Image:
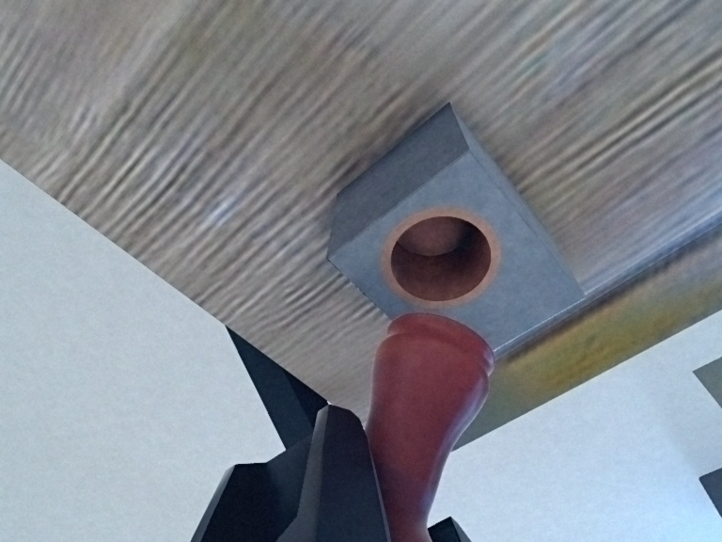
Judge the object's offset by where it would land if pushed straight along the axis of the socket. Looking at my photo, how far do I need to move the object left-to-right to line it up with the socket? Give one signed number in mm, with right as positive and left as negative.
+4 mm
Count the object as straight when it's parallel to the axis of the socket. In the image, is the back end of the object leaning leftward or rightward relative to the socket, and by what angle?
Leftward, 24°
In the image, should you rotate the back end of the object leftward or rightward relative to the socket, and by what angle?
Rightward, 24°
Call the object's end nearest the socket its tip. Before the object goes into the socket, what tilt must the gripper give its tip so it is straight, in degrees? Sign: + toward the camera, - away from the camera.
-12°
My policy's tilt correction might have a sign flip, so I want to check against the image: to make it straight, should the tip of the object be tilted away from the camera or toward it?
The tip should be tilted away from the camera.
